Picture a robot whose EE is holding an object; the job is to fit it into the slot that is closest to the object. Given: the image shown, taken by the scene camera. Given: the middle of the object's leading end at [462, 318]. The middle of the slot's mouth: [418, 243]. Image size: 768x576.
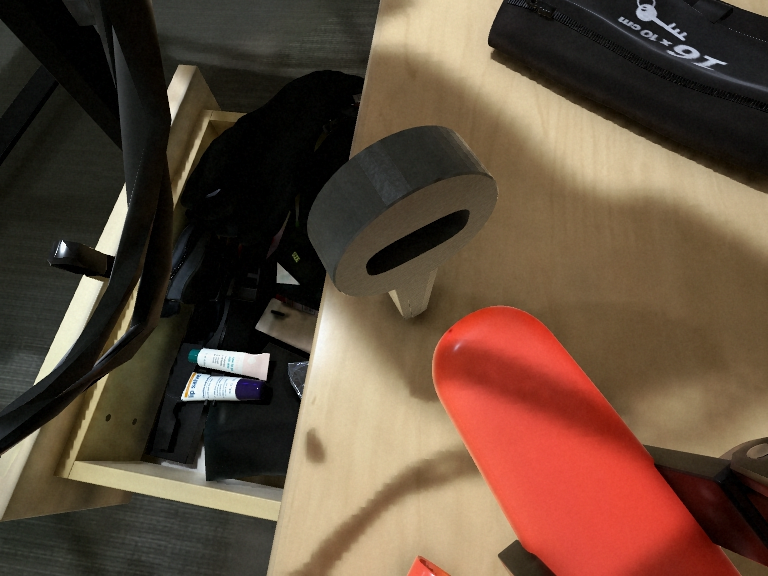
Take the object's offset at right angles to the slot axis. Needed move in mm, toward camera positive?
1 mm

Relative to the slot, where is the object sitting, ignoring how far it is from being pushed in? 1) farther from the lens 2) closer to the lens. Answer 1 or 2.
1

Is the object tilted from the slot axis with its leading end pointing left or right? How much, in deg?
1° left

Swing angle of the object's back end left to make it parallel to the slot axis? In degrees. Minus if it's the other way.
1

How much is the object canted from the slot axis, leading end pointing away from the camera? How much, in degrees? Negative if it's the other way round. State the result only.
-9

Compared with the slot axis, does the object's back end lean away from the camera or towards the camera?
Away

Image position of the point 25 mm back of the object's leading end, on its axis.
[513, 394]

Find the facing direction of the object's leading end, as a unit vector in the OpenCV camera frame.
[-0.52, -0.82, 0.22]

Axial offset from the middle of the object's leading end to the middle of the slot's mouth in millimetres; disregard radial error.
27 mm

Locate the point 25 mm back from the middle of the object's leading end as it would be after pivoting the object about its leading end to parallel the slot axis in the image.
[512, 396]

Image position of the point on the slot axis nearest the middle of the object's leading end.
[466, 315]
